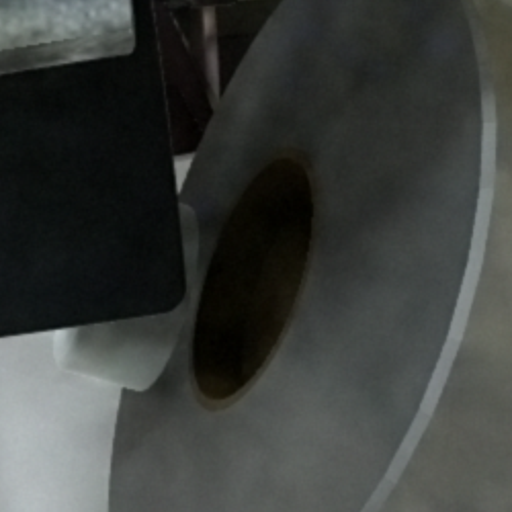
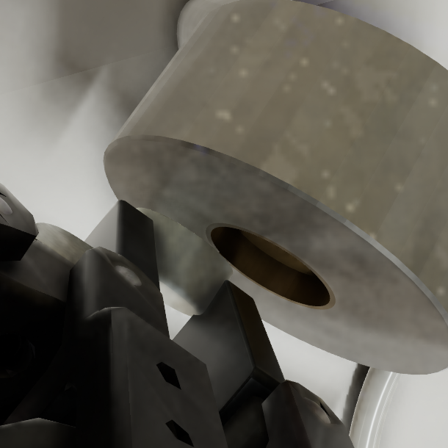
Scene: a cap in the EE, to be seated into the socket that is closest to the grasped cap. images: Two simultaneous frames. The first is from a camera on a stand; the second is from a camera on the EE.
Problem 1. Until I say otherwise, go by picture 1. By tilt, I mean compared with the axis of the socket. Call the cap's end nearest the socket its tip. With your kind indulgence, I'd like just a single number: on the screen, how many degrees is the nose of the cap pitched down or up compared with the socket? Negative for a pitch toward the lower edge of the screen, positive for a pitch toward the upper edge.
+3°
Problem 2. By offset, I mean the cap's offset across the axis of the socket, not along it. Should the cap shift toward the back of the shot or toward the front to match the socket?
Toward the front
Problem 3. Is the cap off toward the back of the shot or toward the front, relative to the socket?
Toward the back
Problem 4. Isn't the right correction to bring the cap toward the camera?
Yes
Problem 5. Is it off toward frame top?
No
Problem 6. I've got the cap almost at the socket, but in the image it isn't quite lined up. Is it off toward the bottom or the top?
bottom
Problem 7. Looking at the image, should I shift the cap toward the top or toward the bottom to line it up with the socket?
Shift it toward the top of the image.
